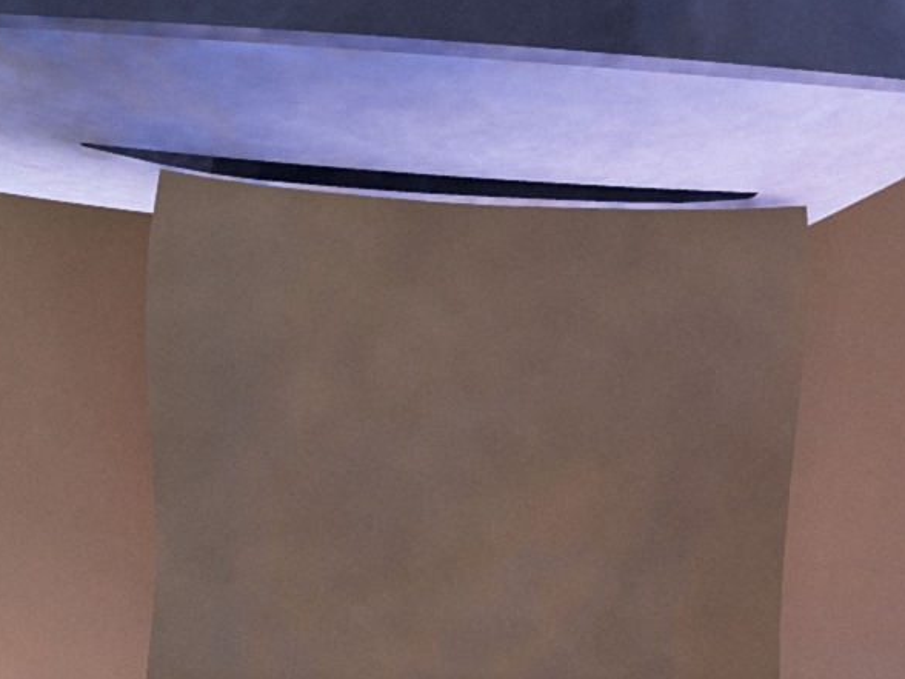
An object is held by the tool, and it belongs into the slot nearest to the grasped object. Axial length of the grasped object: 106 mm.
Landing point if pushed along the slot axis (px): (489,191)
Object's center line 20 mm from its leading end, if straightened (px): (476,431)
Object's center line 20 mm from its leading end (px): (474,431)
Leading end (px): (489,194)
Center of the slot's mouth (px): (413,183)

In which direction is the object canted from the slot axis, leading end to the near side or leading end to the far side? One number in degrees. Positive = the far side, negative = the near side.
1

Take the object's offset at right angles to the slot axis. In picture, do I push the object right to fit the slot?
No

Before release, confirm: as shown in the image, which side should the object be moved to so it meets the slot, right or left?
Left

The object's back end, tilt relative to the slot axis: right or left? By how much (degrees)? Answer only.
1 degree left

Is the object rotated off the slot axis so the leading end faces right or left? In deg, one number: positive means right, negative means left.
1
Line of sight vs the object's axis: 75 degrees

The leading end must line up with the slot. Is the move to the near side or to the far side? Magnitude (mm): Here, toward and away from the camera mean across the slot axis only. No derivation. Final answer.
1 mm to the near side

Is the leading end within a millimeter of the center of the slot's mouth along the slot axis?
Yes
